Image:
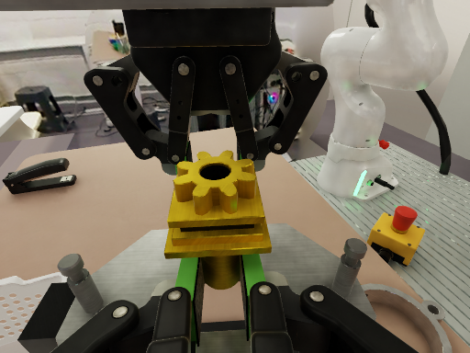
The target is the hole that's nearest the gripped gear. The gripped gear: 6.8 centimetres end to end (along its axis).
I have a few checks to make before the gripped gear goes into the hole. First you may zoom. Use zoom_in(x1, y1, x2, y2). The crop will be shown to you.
zoom_in(90, 113, 330, 353)
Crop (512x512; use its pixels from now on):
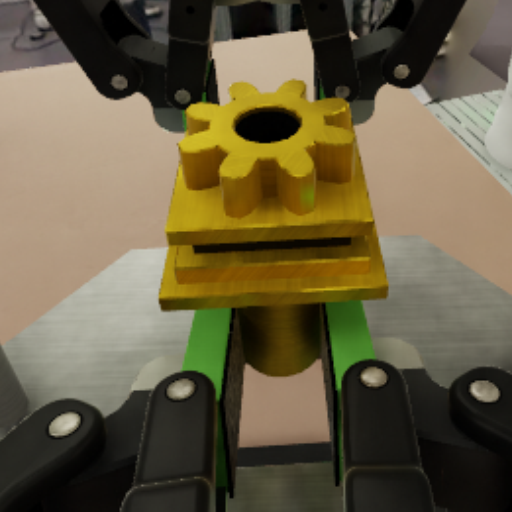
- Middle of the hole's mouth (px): [276, 392]
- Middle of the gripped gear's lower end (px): [282, 338]
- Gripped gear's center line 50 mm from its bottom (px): [272, 194]
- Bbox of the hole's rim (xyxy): [199, 329, 354, 469]
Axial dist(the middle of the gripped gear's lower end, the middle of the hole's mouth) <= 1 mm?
No
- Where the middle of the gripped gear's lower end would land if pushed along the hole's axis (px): [284, 368]
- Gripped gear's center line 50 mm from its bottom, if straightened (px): [271, 187]
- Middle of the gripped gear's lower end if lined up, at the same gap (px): [274, 361]
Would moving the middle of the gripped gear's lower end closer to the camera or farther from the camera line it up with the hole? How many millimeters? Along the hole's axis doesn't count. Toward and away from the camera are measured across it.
Closer, 6.5 mm
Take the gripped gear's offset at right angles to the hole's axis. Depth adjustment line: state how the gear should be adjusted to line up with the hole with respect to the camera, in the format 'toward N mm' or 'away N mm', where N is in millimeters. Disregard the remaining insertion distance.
toward 6.5 mm
